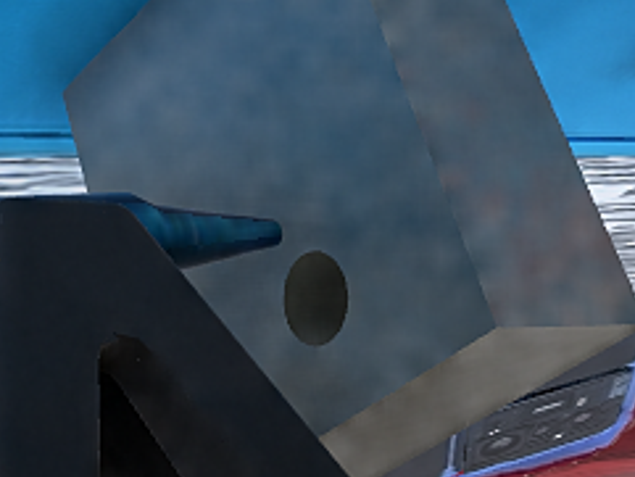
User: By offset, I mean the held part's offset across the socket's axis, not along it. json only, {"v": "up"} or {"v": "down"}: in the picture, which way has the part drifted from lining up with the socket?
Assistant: {"v": "up"}
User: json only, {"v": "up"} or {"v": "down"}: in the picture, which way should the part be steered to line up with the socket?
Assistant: {"v": "down"}
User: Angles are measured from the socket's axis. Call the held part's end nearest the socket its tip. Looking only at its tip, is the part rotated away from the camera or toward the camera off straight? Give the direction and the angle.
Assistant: Away from the camera, 2°
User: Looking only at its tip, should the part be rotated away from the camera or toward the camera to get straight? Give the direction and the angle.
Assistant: Toward the camera, 2°
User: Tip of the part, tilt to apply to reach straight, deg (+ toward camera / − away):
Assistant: 2°
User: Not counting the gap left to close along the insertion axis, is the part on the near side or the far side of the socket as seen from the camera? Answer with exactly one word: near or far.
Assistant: far
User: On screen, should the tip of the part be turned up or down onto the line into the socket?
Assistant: down
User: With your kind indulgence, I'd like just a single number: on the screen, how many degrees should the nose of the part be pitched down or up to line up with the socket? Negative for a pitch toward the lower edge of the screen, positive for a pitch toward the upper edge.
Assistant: -4°
